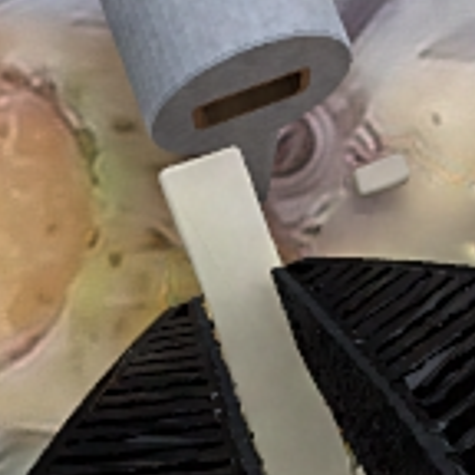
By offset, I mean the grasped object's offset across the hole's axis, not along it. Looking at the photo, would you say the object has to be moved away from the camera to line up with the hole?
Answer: Yes
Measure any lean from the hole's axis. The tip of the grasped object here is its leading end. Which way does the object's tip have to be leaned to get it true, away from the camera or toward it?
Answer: Away
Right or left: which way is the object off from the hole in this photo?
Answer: It's off to the left.
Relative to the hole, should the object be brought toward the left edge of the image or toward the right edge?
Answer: It should be brought toward the right edge.
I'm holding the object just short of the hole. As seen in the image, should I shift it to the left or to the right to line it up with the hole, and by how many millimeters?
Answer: To the right, 9.8 mm
